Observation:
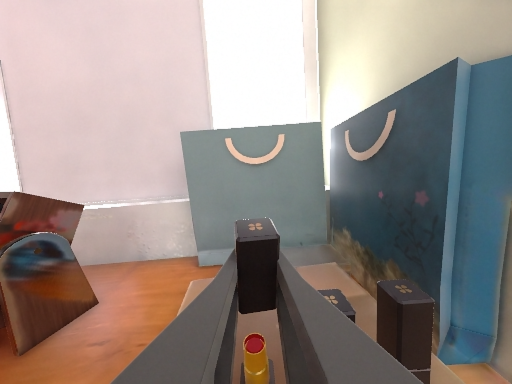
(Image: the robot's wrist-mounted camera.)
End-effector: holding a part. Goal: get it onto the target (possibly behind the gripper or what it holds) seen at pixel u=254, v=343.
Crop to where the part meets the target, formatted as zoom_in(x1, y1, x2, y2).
zoom_in(170, 194, 360, 384)
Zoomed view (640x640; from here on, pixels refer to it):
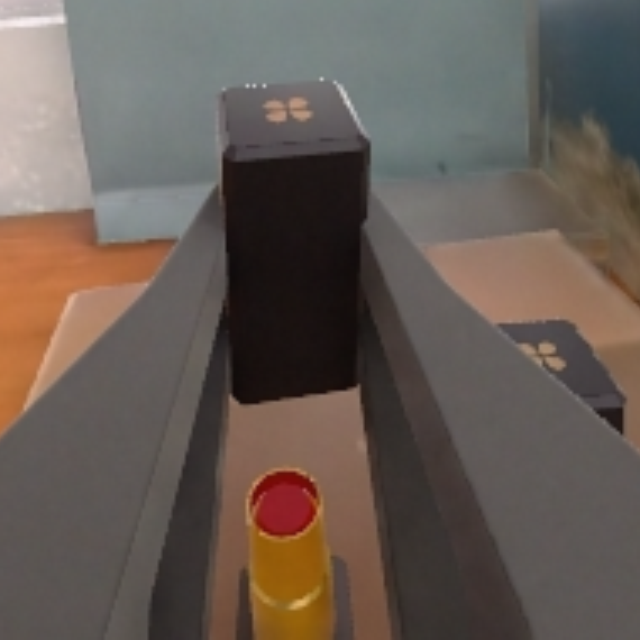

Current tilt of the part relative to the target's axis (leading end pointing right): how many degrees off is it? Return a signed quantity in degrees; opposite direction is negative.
-3

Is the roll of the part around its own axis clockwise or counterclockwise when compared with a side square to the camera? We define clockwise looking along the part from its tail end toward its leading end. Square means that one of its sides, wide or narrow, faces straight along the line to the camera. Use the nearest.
counterclockwise

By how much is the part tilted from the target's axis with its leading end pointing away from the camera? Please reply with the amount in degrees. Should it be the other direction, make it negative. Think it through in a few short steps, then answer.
If it were straight, the part would be seen about 53° from end-on
It's seen about 43° from end-on
Its tail end leans 53 - 43 = 10° towards the camera, so its leading end points away from the camera
=> 10

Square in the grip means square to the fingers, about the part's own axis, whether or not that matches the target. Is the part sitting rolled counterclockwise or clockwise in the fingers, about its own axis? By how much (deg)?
counterclockwise, 8°

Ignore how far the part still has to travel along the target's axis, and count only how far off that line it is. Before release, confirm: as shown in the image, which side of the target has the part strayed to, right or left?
Right

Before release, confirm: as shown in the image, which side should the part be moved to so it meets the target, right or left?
Left

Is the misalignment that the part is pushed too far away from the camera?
Yes

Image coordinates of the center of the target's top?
[284, 501]

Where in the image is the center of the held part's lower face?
[289, 341]

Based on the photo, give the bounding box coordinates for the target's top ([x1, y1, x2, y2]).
[245, 467, 322, 540]

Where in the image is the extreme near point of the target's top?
[286, 540]

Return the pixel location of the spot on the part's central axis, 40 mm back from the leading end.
[287, 132]

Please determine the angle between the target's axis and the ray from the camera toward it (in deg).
43°

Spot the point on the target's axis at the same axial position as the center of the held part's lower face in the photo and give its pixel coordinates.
[271, 349]

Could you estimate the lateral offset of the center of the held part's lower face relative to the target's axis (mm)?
3.6 mm
